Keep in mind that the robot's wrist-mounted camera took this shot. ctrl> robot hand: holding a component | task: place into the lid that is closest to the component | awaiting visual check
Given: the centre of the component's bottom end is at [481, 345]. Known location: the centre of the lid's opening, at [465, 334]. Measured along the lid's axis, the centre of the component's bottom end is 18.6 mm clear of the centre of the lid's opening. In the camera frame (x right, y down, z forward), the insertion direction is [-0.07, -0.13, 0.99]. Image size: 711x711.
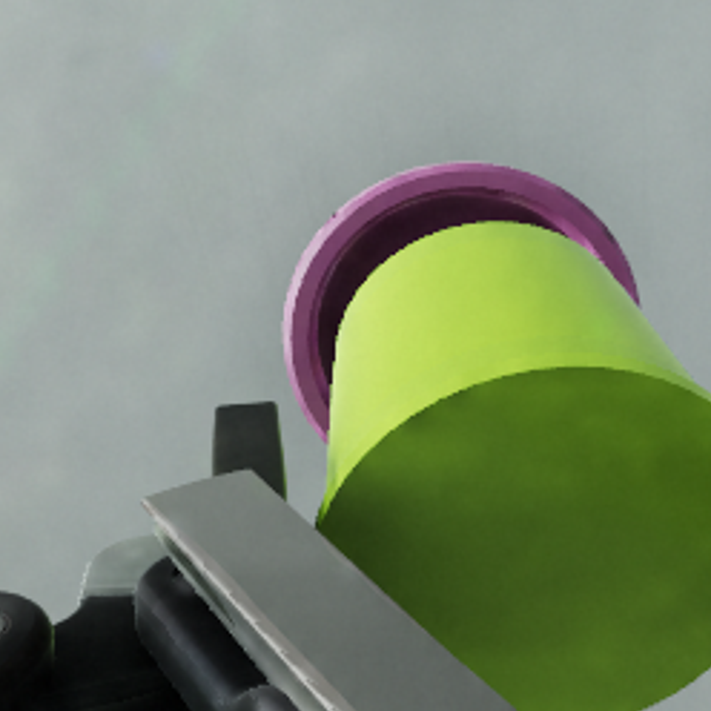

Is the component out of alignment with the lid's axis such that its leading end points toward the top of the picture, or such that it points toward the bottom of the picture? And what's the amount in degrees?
Up, 17 deg

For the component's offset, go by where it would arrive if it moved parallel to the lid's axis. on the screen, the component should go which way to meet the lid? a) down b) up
a

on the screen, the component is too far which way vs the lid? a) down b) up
b

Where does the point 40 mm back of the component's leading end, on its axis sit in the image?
[551, 523]

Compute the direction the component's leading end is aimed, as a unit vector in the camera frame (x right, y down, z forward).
[-0.08, -0.43, 0.90]

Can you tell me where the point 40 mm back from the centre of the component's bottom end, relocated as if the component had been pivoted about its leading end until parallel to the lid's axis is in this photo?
[554, 413]

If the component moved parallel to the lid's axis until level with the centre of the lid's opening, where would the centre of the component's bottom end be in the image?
[457, 323]
